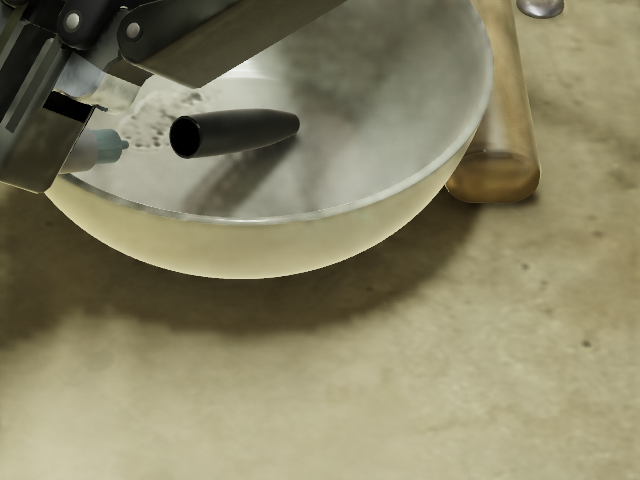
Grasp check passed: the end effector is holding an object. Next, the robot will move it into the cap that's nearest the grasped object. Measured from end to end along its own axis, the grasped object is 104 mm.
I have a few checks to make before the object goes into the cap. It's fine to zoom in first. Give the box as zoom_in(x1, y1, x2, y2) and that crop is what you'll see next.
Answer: zoom_in(50, 0, 310, 260)
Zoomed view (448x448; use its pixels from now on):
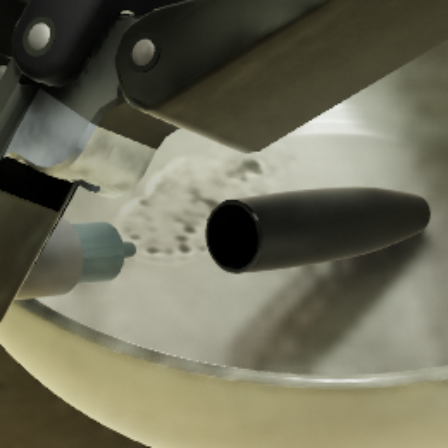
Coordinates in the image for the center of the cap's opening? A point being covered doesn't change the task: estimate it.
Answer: [232, 236]
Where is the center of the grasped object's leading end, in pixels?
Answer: [134, 249]
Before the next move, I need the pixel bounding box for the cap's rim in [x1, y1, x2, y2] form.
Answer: [207, 204, 257, 269]
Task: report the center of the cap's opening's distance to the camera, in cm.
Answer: 61.8 cm
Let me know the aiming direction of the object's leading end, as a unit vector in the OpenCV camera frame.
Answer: [0.65, -0.09, 0.75]
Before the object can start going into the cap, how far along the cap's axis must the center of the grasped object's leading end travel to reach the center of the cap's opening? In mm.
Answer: 30 mm
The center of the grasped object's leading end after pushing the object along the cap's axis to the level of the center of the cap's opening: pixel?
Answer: [257, 233]
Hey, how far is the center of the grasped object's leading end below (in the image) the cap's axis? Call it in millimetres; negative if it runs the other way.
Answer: 0
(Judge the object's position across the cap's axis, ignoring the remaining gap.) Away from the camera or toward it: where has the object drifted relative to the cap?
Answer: Toward it
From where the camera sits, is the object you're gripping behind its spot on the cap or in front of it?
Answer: In front
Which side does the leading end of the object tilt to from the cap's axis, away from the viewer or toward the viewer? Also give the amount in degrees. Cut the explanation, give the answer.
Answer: toward, 4°
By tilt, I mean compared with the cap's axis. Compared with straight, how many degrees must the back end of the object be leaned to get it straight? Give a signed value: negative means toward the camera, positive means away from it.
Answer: -4°
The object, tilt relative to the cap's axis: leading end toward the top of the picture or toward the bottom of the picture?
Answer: down
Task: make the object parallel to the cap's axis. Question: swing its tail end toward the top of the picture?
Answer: no
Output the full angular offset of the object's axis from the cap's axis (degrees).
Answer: 5°
